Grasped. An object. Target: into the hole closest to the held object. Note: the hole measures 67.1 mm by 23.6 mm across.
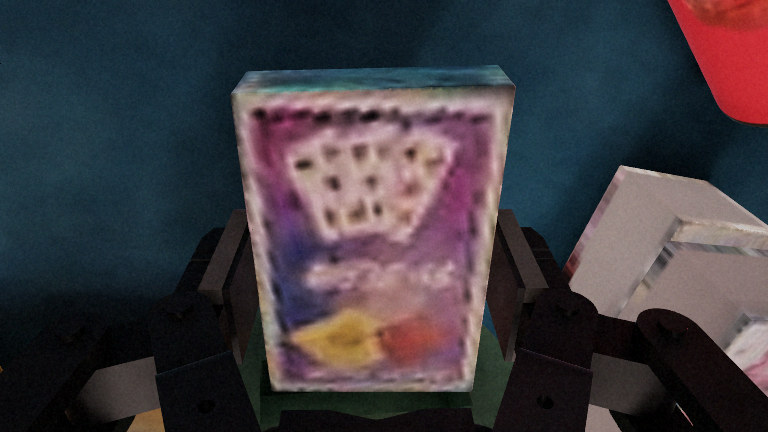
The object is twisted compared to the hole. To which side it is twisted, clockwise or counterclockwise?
Clockwise
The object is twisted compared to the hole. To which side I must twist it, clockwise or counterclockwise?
Counterclockwise
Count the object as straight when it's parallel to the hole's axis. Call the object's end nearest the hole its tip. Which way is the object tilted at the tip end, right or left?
Right
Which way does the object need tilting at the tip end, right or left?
Left
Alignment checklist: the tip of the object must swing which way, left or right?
left
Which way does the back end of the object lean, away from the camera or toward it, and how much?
Away from the camera, 3 degrees.
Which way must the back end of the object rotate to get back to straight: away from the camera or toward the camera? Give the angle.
Toward the camera, 3°
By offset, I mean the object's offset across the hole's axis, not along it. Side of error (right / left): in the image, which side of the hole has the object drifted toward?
Right
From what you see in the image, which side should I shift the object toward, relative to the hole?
The left
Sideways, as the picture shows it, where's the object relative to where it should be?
Too far right
